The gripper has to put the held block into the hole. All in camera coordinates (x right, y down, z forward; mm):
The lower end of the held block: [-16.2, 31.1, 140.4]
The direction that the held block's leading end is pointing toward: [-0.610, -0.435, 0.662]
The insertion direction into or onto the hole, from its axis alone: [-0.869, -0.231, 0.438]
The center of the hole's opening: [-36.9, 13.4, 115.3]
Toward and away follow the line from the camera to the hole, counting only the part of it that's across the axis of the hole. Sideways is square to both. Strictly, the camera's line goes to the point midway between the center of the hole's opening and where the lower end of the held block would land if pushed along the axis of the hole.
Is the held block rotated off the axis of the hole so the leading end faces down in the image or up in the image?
up

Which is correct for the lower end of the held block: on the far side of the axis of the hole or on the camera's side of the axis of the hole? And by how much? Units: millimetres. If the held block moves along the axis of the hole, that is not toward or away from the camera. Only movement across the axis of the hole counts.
35.2 mm to the far side

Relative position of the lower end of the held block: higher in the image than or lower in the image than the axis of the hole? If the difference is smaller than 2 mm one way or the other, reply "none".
lower

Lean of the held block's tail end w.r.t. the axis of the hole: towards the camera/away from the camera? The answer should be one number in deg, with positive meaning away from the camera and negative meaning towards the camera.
-13
